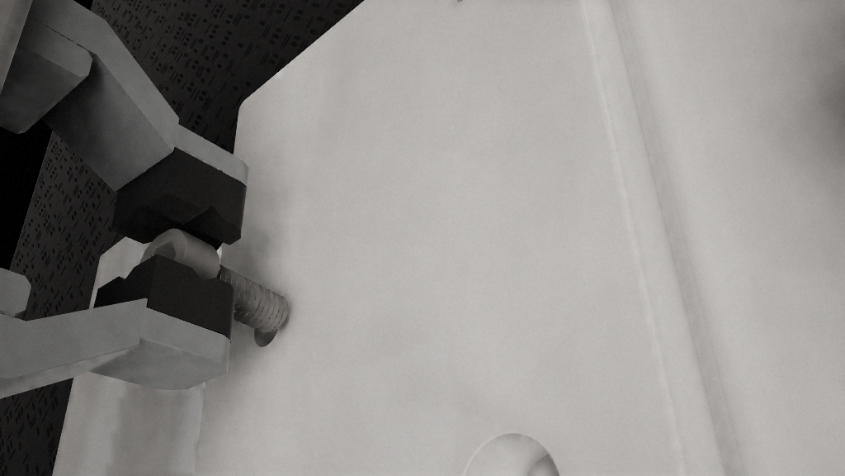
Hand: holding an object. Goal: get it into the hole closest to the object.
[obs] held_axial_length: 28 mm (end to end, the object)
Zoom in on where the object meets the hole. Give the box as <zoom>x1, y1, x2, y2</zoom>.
<zoom>190, 250, 310, 370</zoom>
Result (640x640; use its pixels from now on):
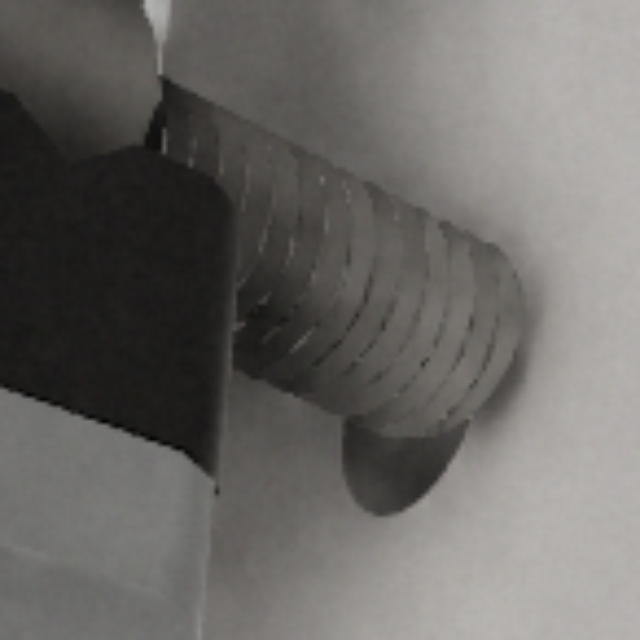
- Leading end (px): (442, 341)
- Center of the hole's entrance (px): (408, 400)
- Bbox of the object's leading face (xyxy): [363, 240, 523, 445]
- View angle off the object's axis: 51 degrees
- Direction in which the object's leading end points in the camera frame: [0.55, 0.41, 0.72]
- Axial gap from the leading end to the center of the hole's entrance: 2.2 mm
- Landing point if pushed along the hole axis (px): (487, 357)
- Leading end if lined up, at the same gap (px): (363, 385)
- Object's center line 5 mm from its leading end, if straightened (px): (333, 304)
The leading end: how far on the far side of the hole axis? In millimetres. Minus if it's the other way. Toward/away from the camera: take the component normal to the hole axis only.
-4.4
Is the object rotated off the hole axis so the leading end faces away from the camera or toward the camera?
Away
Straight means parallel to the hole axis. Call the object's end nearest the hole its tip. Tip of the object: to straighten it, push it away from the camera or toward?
Toward
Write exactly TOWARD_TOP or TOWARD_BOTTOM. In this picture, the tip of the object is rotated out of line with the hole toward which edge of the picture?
TOWARD_BOTTOM
